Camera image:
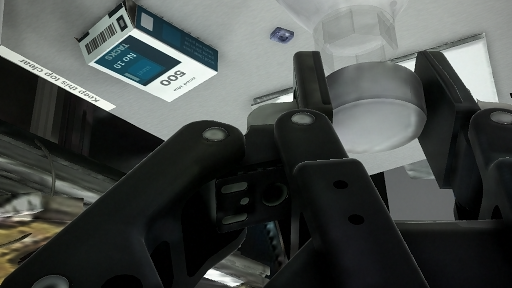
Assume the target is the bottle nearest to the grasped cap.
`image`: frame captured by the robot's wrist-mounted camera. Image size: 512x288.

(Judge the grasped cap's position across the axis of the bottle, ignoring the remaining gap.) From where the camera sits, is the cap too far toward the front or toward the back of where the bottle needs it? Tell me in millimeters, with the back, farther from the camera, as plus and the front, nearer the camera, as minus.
-5.9 mm
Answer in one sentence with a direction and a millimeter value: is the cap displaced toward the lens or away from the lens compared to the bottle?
It is displaced 5.9 mm toward the lens.
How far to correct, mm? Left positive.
1.6 mm
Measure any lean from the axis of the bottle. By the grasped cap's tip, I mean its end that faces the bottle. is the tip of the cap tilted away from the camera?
yes
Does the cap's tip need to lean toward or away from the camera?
It needs to lean toward the camera.
